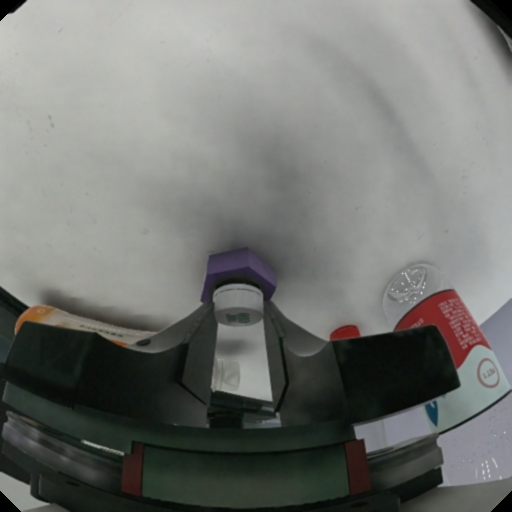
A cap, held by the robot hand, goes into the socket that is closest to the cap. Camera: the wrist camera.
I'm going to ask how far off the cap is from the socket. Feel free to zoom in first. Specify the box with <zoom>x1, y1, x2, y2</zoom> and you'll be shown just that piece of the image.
<zoom>170, 250, 270, 350</zoom>
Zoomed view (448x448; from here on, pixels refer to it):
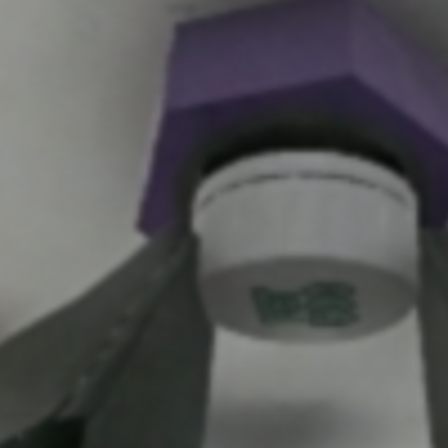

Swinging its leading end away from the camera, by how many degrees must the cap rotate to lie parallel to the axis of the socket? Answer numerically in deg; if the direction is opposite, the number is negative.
+12.9

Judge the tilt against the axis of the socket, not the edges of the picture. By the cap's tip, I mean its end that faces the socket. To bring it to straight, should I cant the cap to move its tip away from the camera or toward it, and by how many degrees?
Tip away from the camera, 12.9°

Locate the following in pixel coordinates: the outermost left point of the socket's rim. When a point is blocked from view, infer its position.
(193, 201)

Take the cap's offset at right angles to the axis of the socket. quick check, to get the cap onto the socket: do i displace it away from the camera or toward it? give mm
away from the camera, 3.3 mm

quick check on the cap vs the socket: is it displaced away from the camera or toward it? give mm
toward the camera, 3.3 mm

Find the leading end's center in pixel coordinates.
(305, 208)

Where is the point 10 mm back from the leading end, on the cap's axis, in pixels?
(305, 274)

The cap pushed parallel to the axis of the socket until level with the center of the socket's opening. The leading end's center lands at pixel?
(305, 186)

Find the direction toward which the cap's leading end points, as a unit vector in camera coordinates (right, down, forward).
[-0.03, -0.79, 0.62]

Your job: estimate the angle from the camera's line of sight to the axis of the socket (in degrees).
48.2

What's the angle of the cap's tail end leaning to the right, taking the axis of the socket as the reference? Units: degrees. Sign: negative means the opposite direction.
-0.3

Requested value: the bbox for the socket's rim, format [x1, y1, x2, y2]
[193, 123, 412, 270]
